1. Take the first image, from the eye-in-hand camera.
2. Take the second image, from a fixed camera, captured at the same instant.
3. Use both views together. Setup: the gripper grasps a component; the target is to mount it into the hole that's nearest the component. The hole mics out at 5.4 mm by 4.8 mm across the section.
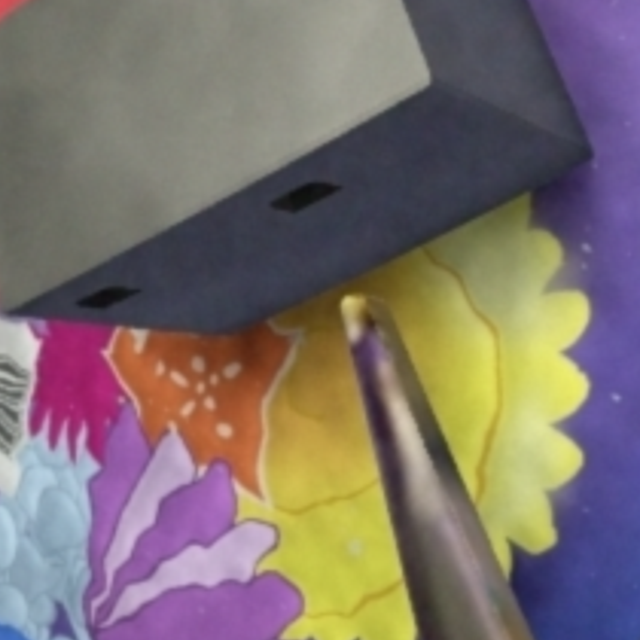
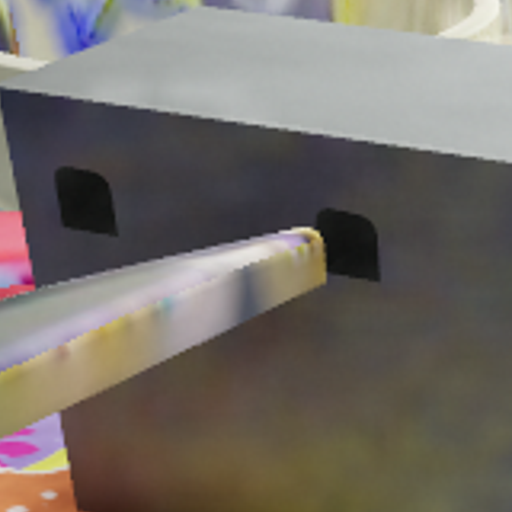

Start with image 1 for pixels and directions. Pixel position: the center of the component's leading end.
(357, 295)

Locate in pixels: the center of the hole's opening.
(303, 196)

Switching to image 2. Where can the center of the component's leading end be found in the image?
(314, 252)

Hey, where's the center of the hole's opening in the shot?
(347, 244)

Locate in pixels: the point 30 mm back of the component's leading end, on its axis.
(93, 331)

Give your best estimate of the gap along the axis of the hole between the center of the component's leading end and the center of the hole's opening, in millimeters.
11.0 mm

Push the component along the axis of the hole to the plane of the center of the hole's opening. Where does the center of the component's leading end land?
(388, 207)

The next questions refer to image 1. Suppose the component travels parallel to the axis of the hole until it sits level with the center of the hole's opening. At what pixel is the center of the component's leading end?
(318, 172)

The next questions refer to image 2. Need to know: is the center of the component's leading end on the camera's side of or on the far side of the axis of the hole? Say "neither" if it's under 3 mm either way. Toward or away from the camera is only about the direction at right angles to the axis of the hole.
camera's side

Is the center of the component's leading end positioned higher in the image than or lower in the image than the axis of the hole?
higher

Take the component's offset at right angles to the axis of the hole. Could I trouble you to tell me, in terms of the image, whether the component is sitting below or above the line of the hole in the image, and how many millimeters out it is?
Above, 0.7 mm

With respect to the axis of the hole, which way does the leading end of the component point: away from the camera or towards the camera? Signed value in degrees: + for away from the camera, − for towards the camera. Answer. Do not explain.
10

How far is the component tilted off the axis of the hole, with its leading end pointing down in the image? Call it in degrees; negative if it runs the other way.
4
